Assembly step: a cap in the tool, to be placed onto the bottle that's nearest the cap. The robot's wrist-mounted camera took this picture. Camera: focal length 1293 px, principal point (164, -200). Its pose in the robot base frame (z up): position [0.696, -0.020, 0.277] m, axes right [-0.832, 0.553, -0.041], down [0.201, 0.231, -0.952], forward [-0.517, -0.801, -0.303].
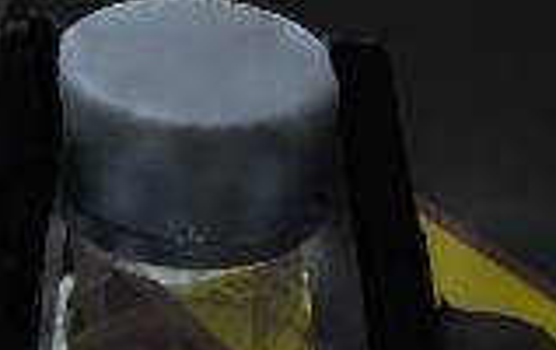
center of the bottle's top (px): (184, 208)
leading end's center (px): (187, 181)
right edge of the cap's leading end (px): (330, 188)
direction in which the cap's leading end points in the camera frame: [-0.06, 0.96, 0.28]
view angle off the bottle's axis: 55°
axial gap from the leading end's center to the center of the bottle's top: 0.0021 m
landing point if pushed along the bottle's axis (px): (188, 199)
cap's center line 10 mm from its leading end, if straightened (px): (183, 93)
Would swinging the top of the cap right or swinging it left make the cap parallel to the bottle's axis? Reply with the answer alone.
left
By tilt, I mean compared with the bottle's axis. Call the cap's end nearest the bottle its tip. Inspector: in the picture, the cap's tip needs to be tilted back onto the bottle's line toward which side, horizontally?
Right
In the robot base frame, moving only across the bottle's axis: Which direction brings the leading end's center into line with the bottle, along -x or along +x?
+x
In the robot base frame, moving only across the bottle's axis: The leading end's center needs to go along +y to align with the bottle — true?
yes
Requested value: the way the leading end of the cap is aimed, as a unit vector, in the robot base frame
[0.10, -0.04, -0.99]
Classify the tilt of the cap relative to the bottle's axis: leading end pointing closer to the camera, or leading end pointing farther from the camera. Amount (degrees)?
1° closer
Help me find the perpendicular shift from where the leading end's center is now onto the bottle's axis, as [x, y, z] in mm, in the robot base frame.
[1.1, 1.0, 0.0]
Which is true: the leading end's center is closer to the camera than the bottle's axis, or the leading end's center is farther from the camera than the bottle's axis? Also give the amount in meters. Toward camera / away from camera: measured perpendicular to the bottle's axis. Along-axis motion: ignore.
0.0015 m farther
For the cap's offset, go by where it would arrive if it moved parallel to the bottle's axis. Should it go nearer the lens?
Yes
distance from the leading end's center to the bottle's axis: 0.0015 m
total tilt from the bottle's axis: 6°
